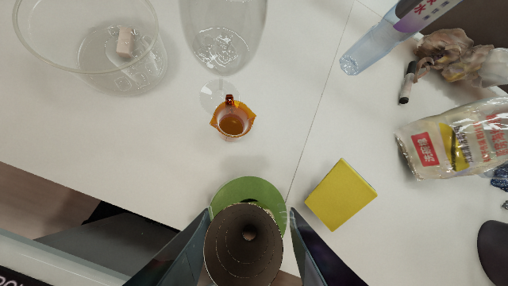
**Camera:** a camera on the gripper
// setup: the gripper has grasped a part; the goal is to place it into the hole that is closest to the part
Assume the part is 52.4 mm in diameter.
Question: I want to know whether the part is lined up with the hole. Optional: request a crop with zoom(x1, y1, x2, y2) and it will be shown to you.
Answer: zoom(170, 66, 390, 286)
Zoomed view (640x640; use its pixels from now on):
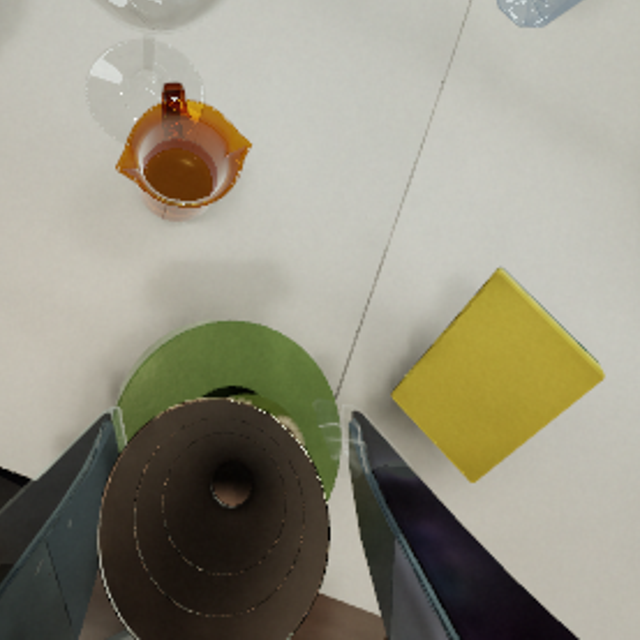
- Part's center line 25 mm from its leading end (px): [243, 464]
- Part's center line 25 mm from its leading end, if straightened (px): [261, 477]
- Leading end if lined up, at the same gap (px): [244, 460]
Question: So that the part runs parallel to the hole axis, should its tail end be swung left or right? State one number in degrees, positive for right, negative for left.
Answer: 16
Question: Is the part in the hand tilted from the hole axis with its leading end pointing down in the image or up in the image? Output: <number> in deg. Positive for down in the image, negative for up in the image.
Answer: 11
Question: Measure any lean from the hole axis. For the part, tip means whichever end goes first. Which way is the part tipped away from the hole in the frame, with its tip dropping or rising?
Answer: dropping
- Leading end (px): [246, 457]
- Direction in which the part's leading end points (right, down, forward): [0.06, 0.37, 0.93]
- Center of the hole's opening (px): [231, 442]
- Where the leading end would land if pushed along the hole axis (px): [233, 440]
